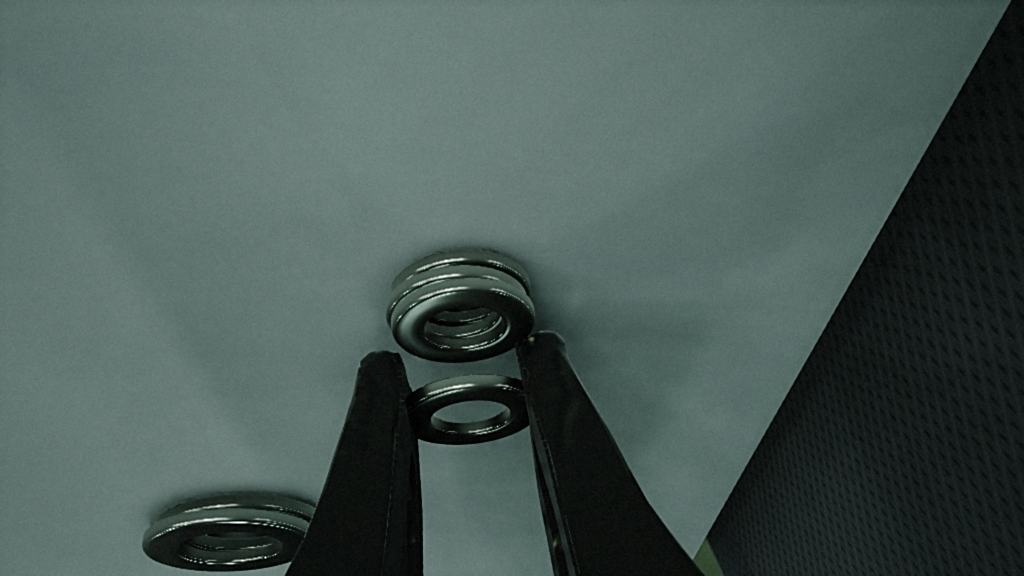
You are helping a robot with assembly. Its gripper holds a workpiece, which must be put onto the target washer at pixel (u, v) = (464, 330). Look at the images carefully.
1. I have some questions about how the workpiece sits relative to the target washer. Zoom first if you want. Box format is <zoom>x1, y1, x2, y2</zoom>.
<zoom>260, 240, 550, 530</zoom>
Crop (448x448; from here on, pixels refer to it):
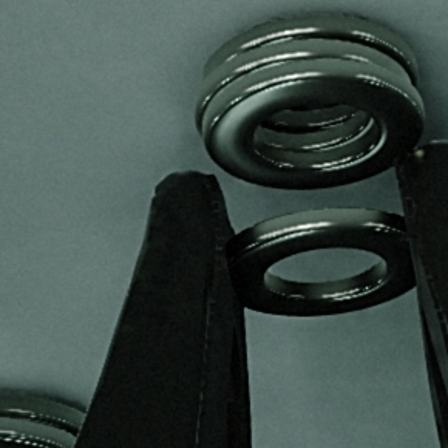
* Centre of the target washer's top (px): [315, 139]
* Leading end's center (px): [323, 256]
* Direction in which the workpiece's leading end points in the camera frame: [-0.11, -0.84, 0.53]
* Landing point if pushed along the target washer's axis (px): [317, 183]
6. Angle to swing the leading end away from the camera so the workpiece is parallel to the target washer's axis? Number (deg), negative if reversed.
1.1
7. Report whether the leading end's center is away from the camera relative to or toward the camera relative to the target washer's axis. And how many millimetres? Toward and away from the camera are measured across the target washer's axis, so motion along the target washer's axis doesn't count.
Away, 8 mm
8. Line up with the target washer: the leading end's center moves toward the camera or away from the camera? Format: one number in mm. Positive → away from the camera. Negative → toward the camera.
-8
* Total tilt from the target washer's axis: 1.1°
